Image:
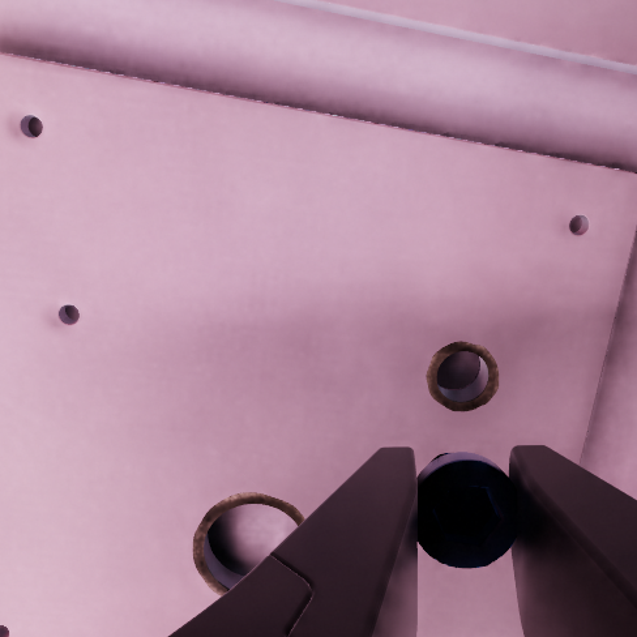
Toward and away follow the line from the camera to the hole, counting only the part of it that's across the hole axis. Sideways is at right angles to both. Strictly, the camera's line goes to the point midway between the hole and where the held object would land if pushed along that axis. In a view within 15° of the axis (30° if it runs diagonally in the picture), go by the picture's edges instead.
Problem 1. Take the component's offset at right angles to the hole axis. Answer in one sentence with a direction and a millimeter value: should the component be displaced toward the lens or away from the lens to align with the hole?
It should be displaced 2.2 mm toward the lens.
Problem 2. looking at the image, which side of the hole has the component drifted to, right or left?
left
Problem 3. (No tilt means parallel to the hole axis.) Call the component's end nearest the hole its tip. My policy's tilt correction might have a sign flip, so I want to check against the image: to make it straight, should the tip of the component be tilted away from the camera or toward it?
The tip should be tilted toward the camera.
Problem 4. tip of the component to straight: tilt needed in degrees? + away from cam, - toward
-13°
